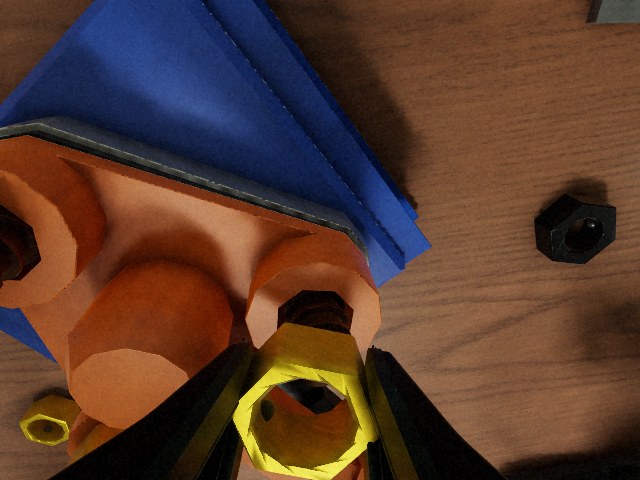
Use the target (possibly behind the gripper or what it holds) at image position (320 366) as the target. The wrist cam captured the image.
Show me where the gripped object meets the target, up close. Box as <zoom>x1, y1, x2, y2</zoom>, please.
<zoom>240, 280, 430, 470</zoom>
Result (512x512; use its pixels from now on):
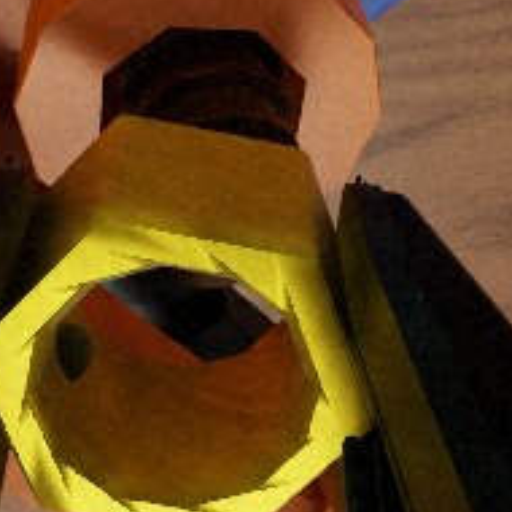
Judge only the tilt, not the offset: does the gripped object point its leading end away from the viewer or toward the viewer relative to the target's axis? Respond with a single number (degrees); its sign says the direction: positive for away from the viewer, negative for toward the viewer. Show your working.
If it were straight, the gripped object would be seen about 48° from end-on
It's seen about 36° from end-on
Its rear end leans 48 - 36 = 12° toward the viewer, so its leading end points away from the viewer
Final answer: 12
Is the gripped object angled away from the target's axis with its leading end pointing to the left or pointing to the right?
Right
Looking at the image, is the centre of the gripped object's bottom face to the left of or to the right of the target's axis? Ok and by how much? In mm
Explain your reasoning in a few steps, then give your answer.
Leading end at (183, 264), target at (216, 234)
Gap along the axis ≈ 4.7 mm
Pushed straight on, it lands at (180, 226)
Its miss has a component of 35.4 px to the left
Scale that way ≈ 9.97 px/mm
Offset = 35.4 / 9.97 = 3.6 mm
Final answer: 3.6 mm left
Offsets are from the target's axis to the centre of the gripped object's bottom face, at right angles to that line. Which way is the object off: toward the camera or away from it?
Toward the camera, 1.5 mm.
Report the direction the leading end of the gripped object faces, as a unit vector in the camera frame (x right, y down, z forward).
[0.02, -0.27, 0.96]
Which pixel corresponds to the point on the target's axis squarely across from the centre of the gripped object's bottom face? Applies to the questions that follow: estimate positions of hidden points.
(220, 271)
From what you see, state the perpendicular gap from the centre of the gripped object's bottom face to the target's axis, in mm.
3.9
